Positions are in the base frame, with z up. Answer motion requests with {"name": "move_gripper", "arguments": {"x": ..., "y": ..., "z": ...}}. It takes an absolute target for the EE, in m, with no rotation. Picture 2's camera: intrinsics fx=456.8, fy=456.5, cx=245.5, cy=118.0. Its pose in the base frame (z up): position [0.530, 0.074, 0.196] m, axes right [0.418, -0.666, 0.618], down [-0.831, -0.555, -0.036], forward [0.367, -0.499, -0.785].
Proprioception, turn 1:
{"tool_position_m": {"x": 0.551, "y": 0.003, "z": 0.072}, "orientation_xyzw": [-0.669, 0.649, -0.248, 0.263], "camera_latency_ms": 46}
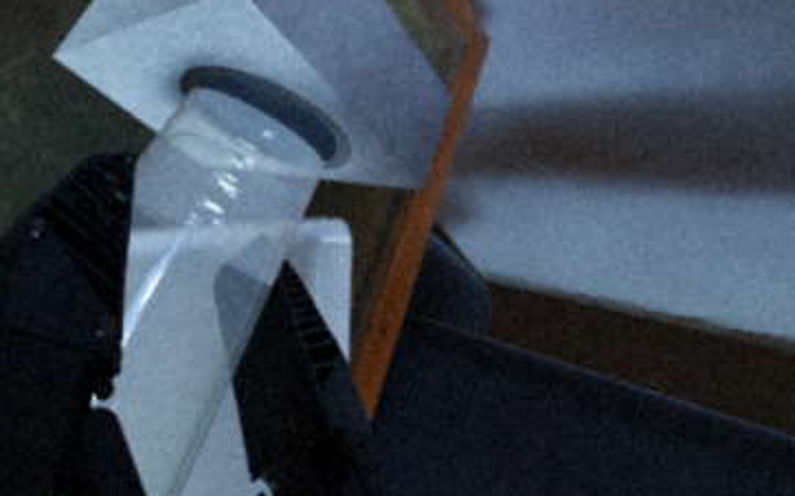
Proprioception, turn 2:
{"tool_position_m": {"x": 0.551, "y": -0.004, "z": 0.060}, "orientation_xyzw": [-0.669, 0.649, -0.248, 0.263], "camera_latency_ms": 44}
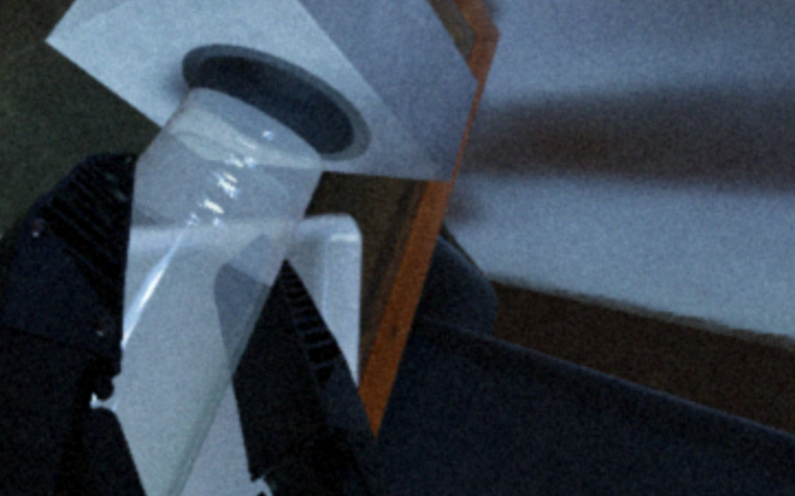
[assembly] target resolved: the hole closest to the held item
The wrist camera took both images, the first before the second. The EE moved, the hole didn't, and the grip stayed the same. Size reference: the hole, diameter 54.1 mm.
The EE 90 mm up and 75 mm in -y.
{"name": "move_gripper", "arguments": {"x": 0.551, "y": -0.079, "z": 0.150}}
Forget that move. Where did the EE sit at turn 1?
{"x": 0.551, "y": 0.003, "z": 0.072}
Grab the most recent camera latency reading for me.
44 ms
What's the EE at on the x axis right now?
0.551
